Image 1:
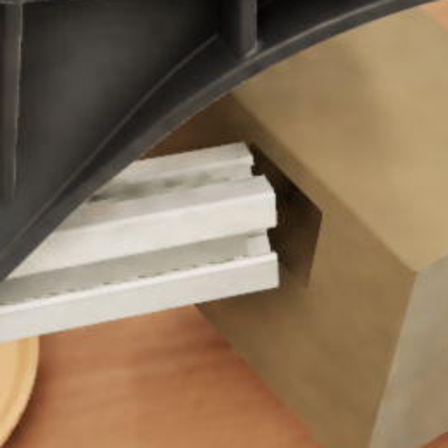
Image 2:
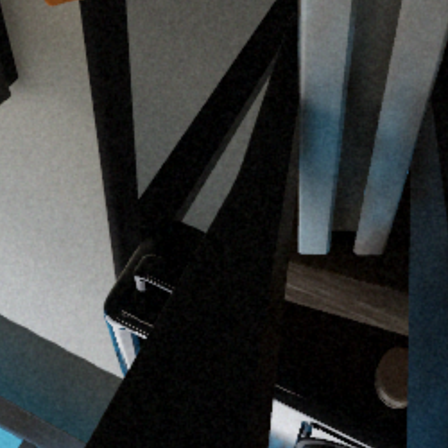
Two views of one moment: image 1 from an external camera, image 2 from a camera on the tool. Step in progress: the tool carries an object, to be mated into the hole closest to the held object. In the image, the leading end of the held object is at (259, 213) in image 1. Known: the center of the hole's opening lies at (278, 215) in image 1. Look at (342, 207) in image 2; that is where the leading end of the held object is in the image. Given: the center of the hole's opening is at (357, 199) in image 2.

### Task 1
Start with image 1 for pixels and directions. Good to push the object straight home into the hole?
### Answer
Not yet. Swing the object's back end 15 degrees down in the image and 15 degrees towards the camera, pivoting on its leading end. Turn it 18 degrees clockwise, as seen from its back end. Move the object 1.9 mm down in the image and 4.2 mm away from the camera. Then guide it straight in.
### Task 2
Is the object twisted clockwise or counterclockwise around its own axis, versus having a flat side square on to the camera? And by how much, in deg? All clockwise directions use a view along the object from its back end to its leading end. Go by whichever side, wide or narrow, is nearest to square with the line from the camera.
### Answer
Clockwise, 33 degrees
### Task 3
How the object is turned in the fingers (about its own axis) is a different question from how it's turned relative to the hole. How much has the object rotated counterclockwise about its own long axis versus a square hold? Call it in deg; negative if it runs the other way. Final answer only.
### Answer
0
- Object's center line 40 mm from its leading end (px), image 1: (53, 253)
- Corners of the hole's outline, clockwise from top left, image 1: (250, 139), (323, 212), (306, 290), (237, 218)
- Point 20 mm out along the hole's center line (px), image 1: (196, 256)
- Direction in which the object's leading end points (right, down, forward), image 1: [0.96, -0.18, 0.22]
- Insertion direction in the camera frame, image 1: [0.79, -0.39, 0.48]
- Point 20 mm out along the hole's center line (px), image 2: (333, 165)
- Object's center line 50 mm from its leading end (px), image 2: (355, 110)
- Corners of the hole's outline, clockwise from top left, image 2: (333, 152), (407, 165), (385, 254), (305, 235)
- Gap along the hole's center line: 6.0 mm
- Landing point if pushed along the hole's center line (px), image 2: (349, 217)
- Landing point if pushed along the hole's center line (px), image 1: (284, 201)
